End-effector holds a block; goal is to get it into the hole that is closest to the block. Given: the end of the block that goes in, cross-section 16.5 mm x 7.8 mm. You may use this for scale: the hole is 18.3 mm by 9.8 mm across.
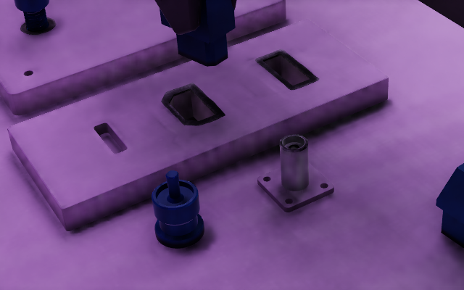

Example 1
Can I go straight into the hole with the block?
Not yet. Roll the block 18° clockwise, as seen from its top. Move the block 0.0053 m to the left and 0.0053 m nearer to the camera. Then guide it straight in.

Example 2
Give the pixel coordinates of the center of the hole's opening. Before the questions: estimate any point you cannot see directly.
(190, 106)

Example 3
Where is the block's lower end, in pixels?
(200, 55)

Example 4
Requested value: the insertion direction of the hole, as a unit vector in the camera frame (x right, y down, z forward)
[0.07, 0.79, 0.61]

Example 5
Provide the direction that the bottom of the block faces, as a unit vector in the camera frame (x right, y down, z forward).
[0.06, 0.80, 0.60]

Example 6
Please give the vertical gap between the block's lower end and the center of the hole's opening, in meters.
0.0156 m

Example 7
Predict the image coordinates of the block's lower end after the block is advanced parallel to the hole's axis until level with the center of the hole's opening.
(205, 95)
